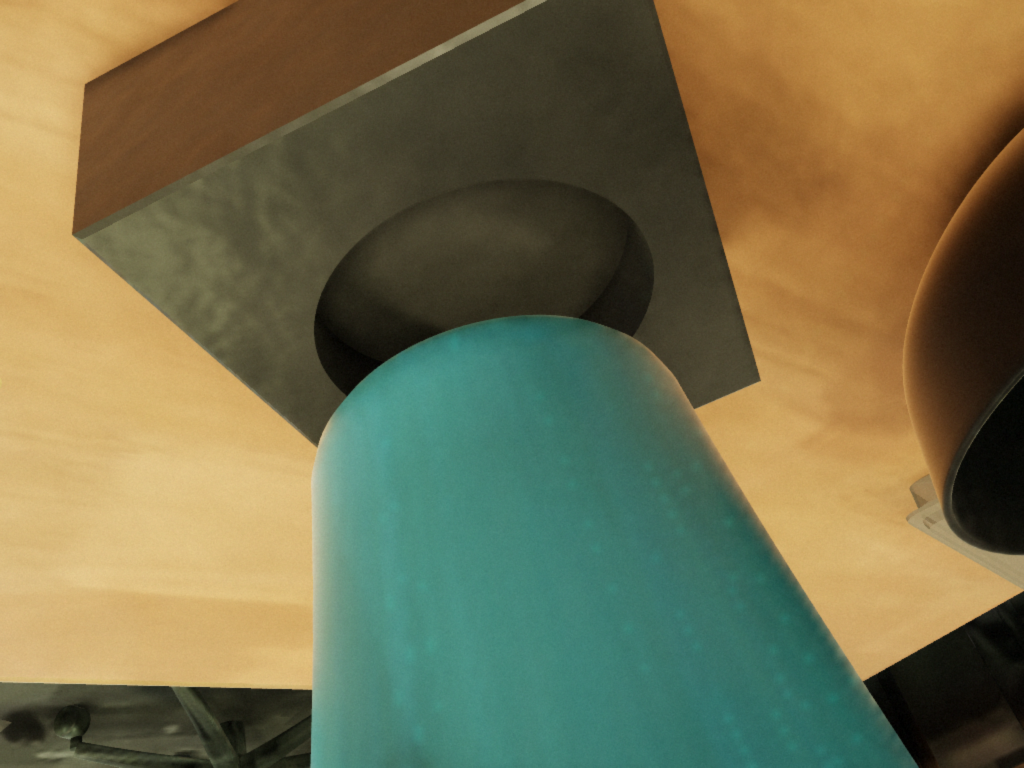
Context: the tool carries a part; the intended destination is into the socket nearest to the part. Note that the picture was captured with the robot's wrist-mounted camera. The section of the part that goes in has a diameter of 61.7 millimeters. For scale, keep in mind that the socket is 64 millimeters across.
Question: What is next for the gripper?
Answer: Move the part 4.6 mm right and 4.1 mm away from the camera. Then guide it straight in.
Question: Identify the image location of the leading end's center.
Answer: (493, 423)
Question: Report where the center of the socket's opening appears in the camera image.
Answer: (489, 319)
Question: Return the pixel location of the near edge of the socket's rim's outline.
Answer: (452, 188)
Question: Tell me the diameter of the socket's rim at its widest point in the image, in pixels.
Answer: 348 px
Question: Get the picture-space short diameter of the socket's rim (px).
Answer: 234 px
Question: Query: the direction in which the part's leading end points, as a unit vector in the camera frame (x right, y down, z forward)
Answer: [-0.23, -0.76, 0.60]
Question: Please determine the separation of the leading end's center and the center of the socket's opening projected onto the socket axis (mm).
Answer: 25.9 mm
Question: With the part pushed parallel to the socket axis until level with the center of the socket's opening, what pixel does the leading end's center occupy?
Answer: (461, 312)
